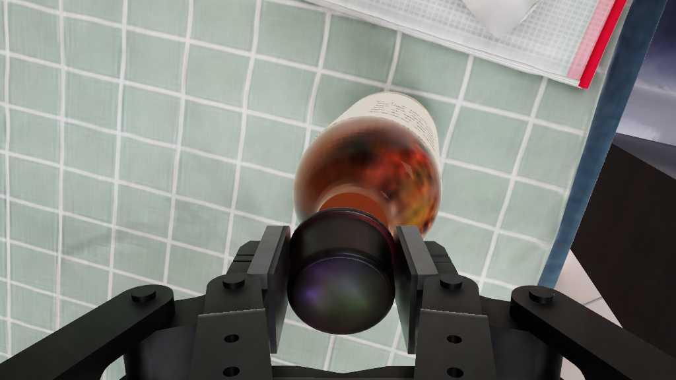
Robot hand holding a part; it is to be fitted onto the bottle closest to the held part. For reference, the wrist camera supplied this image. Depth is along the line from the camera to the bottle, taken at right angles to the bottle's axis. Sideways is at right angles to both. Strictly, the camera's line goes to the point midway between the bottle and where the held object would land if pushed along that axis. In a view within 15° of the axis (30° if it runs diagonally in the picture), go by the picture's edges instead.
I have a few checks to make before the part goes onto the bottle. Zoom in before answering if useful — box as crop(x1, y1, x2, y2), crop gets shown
crop(290, 170, 460, 340)
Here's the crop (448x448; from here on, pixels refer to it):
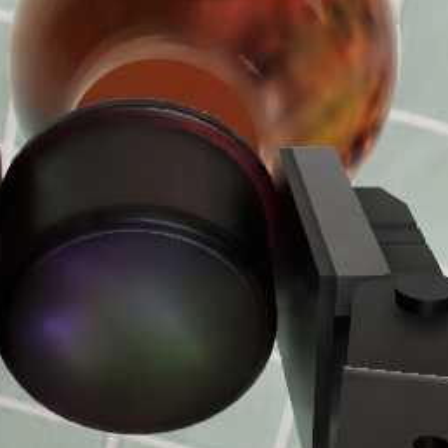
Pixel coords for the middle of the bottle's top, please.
(162, 152)
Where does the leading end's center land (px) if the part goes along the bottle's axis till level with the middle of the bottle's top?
(164, 153)
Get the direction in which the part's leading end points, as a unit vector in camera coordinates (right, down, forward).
[0.03, -0.47, 0.88]
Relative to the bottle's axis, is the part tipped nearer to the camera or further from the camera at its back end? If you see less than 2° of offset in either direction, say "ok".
further
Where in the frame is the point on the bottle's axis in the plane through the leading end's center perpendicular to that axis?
(134, 217)
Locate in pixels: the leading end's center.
(137, 219)
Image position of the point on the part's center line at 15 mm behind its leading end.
(135, 298)
